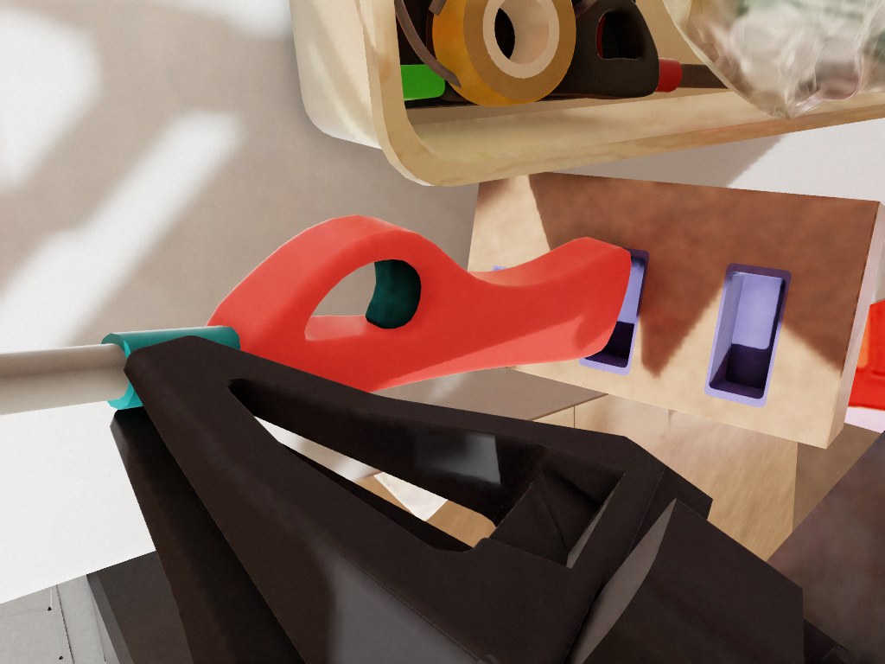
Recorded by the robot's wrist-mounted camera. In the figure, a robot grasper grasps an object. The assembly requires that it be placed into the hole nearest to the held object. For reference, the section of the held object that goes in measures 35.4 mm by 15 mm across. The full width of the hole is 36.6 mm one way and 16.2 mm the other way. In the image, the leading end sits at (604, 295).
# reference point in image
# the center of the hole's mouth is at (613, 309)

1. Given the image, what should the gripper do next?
Tilt the object's tail end 5 degrees towards the camera, pivoting on its leading end. Roll it 8 degrees counterclockwise, as seen from its tail end. Move the object 4.9 mm down in the image. Then guide it straight in.
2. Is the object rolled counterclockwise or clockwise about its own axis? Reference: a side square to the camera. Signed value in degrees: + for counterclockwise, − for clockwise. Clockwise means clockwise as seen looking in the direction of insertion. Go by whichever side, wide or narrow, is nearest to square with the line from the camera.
-22
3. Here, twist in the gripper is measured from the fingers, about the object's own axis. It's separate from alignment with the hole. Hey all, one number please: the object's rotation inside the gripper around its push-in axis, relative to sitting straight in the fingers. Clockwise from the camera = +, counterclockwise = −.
-16°
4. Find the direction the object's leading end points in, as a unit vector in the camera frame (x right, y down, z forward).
[0.63, -0.07, 0.77]
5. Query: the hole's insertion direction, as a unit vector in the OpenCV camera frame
[0.56, -0.05, 0.82]
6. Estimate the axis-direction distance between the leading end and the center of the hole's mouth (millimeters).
6.0
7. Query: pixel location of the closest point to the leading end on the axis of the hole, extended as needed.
(606, 310)
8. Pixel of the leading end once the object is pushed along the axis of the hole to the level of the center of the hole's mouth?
(611, 295)
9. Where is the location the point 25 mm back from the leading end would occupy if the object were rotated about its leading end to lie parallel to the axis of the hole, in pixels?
(572, 296)
